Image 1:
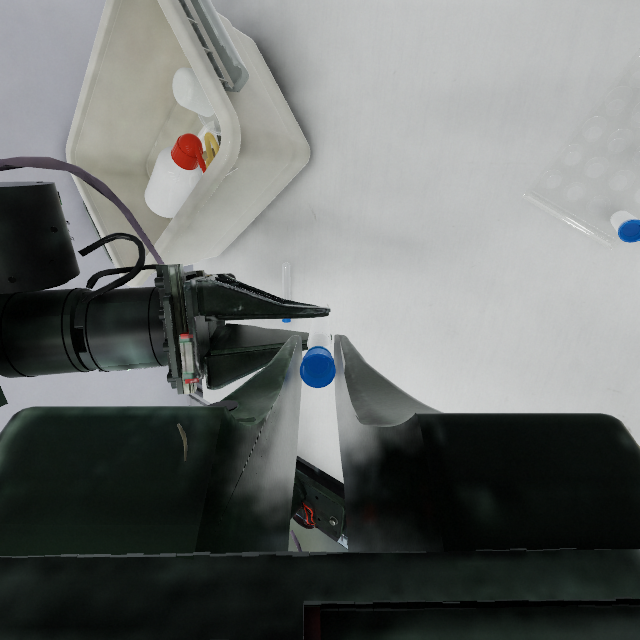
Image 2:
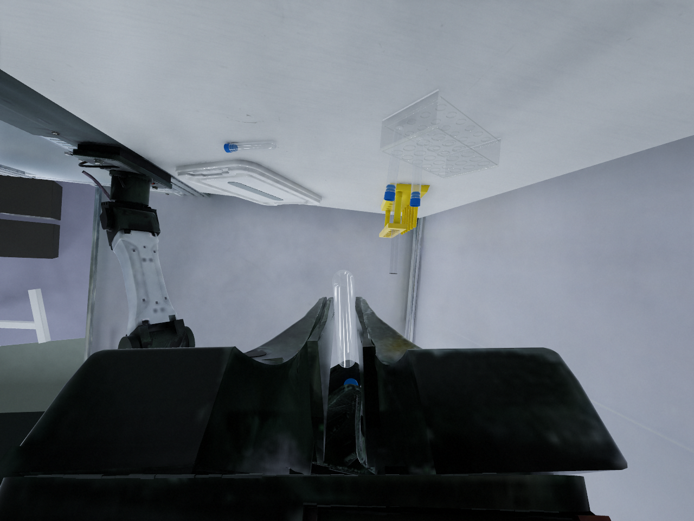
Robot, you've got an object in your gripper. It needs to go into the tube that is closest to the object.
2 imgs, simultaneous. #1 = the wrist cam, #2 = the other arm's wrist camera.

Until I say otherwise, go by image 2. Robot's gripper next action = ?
Shift the object 2 mm left. Then push it straight in.
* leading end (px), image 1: [318, 358]
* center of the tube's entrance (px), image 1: [319, 343]
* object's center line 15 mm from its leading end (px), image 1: [317, 369]
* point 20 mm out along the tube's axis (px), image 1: [318, 354]
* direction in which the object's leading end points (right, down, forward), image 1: [0.01, -0.17, 0.98]
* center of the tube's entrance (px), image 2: [346, 359]
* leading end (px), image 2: [350, 384]
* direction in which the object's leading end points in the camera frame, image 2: [-0.02, -0.81, -0.59]
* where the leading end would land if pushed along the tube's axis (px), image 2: [350, 359]
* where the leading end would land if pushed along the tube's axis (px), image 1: [319, 339]
